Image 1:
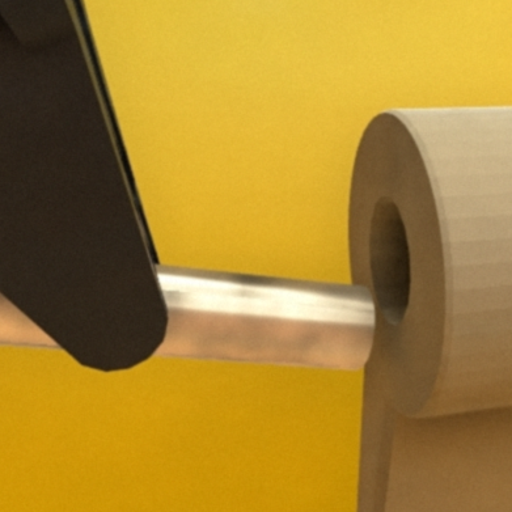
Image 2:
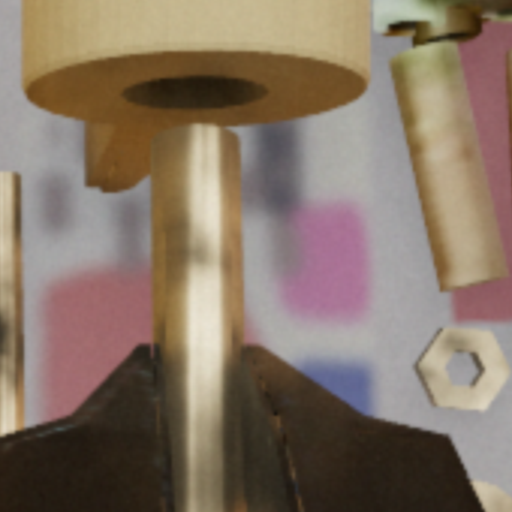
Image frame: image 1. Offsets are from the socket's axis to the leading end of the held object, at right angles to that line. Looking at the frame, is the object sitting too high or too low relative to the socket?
Too low

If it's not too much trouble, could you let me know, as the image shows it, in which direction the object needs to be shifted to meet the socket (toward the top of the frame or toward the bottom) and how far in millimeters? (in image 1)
Toward the top of the frame, 6.5 mm

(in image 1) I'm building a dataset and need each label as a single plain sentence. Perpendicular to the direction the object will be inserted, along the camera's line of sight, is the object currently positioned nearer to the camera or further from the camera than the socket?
It is positioned further from the camera.

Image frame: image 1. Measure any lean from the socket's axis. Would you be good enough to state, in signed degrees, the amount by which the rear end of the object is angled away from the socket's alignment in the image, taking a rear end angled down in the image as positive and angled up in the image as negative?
-10°

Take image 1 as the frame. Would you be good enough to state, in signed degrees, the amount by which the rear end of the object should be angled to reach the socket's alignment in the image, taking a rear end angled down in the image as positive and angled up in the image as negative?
+10°

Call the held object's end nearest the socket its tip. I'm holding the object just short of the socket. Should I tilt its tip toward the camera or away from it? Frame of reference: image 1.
Toward the camera.

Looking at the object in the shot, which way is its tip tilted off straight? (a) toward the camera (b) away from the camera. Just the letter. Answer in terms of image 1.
b
